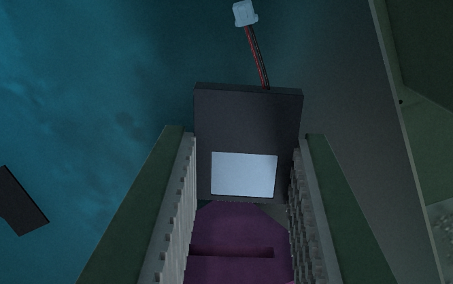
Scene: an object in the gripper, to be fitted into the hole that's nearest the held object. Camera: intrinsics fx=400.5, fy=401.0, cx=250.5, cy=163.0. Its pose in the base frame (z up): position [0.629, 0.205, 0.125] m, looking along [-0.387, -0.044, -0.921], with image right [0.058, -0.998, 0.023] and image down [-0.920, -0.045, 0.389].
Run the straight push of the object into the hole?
No. Swing the object's rear end 9° away from the camera, pivoting on its leading end. Shift the object 2.4 mm left and 3.3 mm away from the camera. Then guide it straight in.
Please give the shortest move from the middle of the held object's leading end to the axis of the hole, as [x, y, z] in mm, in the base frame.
[0.0, 2.3, -3.4]
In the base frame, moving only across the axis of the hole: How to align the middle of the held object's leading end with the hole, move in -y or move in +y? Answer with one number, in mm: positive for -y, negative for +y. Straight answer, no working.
-2.3
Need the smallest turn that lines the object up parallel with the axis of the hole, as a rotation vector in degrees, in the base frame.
[0, 9, 0]
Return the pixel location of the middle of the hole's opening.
(230, 251)
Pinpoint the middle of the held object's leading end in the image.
(241, 197)
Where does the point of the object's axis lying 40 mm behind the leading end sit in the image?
(251, 45)
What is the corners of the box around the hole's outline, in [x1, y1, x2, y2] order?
[184, 244, 275, 258]
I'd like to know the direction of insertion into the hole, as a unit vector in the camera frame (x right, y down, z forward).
[-0.06, 0.92, 0.39]
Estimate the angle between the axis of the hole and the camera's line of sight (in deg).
55°
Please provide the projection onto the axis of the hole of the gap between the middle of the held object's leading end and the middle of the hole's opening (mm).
19.6 mm
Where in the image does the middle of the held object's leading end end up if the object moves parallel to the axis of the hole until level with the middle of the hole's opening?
(238, 258)
